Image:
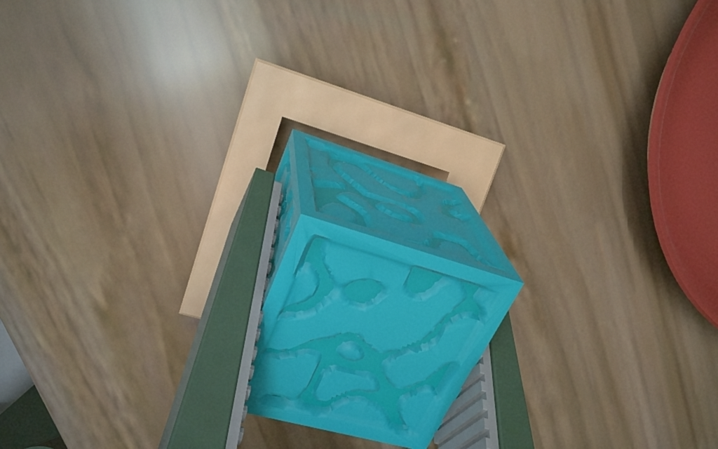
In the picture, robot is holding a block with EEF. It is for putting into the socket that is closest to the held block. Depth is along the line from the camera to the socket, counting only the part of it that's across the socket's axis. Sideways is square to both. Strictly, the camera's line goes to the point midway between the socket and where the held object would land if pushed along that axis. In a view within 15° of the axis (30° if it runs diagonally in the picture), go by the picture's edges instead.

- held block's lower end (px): (345,237)
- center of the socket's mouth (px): (339,228)
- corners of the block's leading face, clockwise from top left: (292,128), (461,187), (390,327), (233,285)
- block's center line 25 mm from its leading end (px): (356,284)
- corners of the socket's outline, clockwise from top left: (282,116), (449,172), (392,329), (229,285)
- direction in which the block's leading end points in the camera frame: [-0.12, -0.45, 0.88]
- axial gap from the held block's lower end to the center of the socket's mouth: 11.3 mm
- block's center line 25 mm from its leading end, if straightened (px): (358,261)
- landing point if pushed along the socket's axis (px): (341,228)

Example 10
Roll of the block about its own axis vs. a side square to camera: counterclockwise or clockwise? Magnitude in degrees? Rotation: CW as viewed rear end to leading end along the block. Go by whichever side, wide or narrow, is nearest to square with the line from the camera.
33 degrees clockwise

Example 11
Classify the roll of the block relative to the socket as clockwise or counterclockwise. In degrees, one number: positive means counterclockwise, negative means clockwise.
-2

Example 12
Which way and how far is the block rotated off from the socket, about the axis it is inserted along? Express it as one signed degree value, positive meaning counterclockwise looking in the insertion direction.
-2°

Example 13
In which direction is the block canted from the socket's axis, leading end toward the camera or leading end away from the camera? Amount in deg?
12 degrees toward

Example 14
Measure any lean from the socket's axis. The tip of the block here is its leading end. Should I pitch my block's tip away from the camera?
Yes.

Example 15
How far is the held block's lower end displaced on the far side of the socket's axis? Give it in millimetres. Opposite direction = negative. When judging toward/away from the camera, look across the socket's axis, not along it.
0.0
